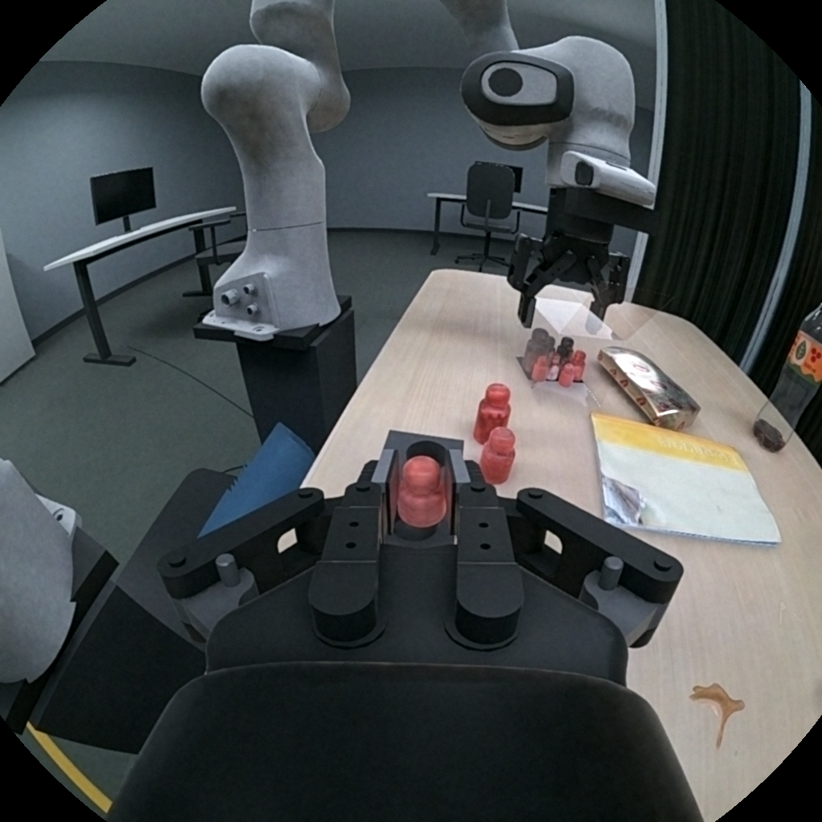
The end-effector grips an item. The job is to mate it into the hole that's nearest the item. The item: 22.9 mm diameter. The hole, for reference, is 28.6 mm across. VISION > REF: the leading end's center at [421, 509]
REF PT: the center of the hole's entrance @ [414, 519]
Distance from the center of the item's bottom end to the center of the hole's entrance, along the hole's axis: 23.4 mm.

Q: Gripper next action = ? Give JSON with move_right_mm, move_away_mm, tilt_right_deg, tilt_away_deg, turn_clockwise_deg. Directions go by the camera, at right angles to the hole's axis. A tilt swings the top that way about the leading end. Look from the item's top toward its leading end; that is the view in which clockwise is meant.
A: {"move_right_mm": -3.5, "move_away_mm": 10.5, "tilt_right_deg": 4, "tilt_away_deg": -4, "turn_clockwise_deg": 0}
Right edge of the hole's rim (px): [440, 521]
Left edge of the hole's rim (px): [388, 517]
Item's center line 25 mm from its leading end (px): [421, 471]
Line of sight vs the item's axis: 41°
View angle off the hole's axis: 36°
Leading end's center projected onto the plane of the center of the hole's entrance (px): [418, 535]
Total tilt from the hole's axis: 6°
